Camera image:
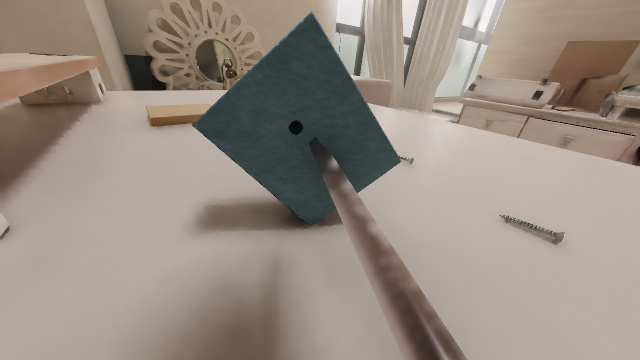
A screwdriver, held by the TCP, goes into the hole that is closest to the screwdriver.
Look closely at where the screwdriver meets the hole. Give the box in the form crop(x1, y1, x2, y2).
crop(260, 100, 360, 200)
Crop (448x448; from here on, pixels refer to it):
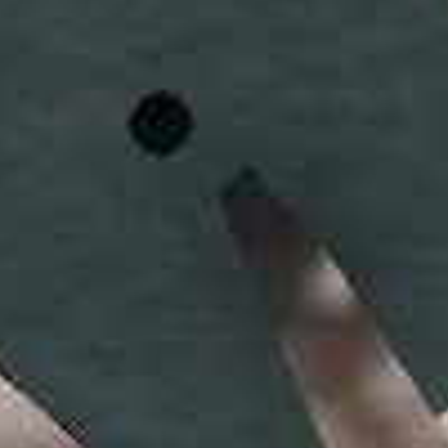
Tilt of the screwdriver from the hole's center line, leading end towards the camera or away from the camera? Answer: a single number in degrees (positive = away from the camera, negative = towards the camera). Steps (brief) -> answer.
If it were straight, the screwdriver would be seen about 21° from end-on
It's seen about 20° from end-on
Its tail end leans 21 - 20 = 1° towards the camera, so its leading end points away from the camera
=> 1
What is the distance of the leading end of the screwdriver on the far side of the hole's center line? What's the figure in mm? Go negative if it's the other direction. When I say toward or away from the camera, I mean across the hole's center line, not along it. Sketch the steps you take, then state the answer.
Leading end at [239, 178], hole at [161, 124]
Gap along the axis ≈ 14.7 mm
Pushed straight in, it lands at [215, 127]
Its miss has a component of 21.8 px away from the camera
Scale that way ≈ 10.67 px/mm
Offset = 21.8 / 10.67 = 2.0 mm
=> 2.0
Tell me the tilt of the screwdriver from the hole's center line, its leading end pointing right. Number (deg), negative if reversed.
-1
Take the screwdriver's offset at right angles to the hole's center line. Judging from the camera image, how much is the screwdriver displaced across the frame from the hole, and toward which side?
4.6 mm toward the right
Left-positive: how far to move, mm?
4.6 mm
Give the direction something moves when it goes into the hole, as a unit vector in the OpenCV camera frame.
[-0.18, -0.49, 0.85]
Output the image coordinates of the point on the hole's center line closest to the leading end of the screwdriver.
[176, 176]
